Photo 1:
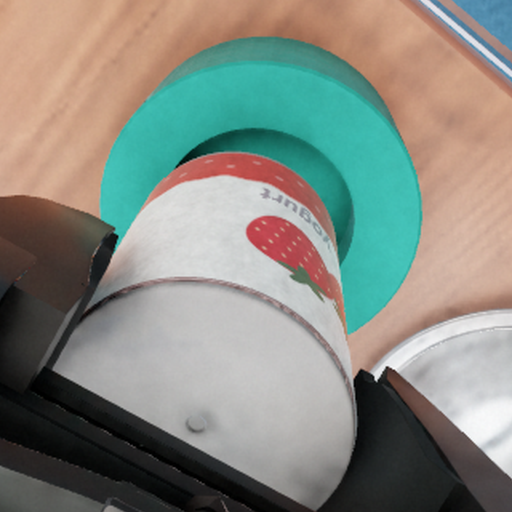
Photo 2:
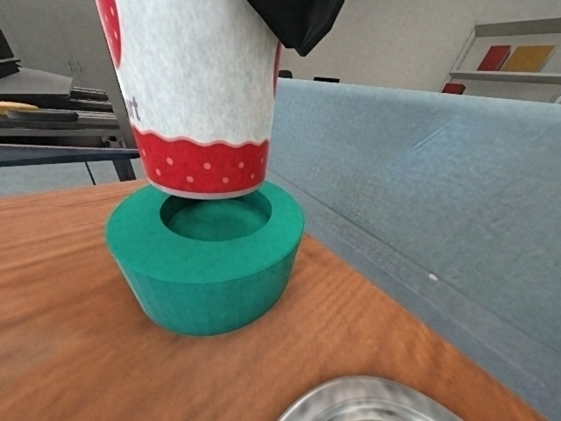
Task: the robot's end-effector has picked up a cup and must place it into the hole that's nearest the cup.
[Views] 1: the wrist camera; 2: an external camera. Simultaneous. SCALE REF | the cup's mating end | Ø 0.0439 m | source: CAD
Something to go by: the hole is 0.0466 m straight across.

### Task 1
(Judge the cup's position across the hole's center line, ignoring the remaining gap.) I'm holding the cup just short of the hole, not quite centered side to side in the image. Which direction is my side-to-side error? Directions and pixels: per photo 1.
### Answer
Leftward.
